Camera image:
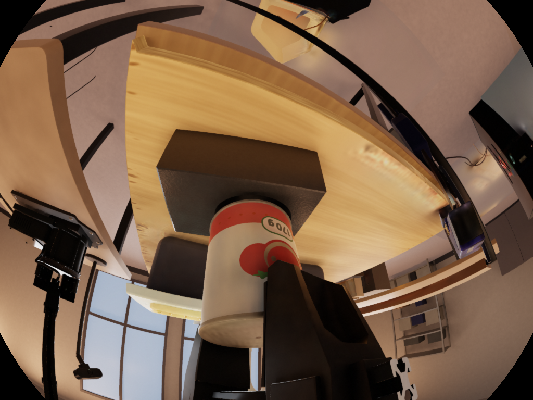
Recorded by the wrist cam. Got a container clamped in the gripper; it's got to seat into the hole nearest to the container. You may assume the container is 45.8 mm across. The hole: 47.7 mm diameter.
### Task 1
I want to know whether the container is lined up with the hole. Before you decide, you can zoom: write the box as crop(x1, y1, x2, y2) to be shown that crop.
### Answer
crop(140, 120, 370, 350)
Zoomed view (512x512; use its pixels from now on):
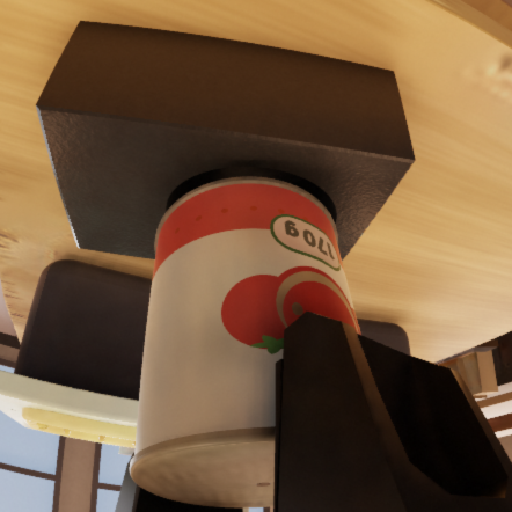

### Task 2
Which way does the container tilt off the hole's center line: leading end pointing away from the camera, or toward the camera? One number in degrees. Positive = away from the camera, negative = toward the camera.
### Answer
17

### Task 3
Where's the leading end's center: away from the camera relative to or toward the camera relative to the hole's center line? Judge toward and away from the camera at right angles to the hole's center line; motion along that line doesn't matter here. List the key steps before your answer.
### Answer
Leading end at (246,248), hole at (251,219)
Gap along the axis ≈ 13.0 mm
Pushed straight in, it lands at (248,205)
Its miss has a component of 14.1 px toward the camera
Scale that way ≈ 1.97 px/mm
Offset = 14.1 / 1.97 = 7.2 mm
Final answer: toward

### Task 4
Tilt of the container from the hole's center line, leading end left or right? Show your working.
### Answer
Leading end at (246,248)
50 mm back along its center line: (259,440)
If it were straight, that would be at (238,454)
The difference has a component of 19.5 px right
At about 5.12 px/mm, that's 19.5 / 5.12 = 3.8 mm
Its rear end leans asin(3.8 / 50) = 4° that way, so its leading end points left
Final answer: left

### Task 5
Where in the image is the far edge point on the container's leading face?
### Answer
(246,304)

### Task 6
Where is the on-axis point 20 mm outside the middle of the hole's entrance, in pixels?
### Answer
(247,285)

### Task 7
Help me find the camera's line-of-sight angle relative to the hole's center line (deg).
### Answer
58

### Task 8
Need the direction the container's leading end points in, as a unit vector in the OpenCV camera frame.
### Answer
[-0.09, -0.60, 0.80]

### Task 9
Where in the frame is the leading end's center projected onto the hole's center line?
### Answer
(249,261)
